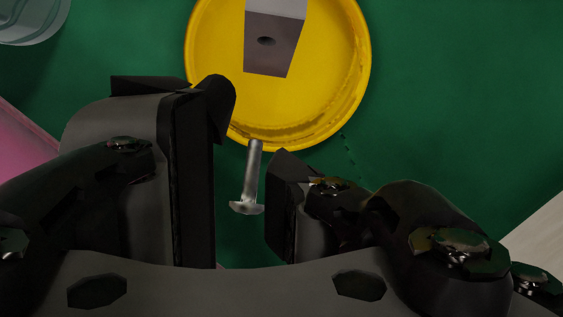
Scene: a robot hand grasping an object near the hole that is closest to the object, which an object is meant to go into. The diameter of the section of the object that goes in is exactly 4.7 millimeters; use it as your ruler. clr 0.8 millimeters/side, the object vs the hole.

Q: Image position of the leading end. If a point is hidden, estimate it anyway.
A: (255, 140)

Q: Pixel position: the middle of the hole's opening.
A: (266, 41)

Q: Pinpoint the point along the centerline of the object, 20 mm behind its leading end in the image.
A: (247, 203)

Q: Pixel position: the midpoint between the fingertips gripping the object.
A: (247, 175)

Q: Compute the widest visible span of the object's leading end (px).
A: 15 px

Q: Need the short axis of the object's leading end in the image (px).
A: 3 px

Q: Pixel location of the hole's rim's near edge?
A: (267, 36)

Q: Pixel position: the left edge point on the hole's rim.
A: (256, 39)

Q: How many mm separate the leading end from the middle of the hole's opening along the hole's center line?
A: 33.0 mm

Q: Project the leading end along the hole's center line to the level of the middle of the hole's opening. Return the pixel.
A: (267, 43)

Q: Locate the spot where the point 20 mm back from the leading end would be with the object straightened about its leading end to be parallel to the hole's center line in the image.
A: (248, 203)

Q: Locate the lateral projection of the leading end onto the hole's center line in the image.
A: (254, 139)

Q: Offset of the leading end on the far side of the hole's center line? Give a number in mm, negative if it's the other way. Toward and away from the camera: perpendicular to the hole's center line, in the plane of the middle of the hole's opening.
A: 1.6
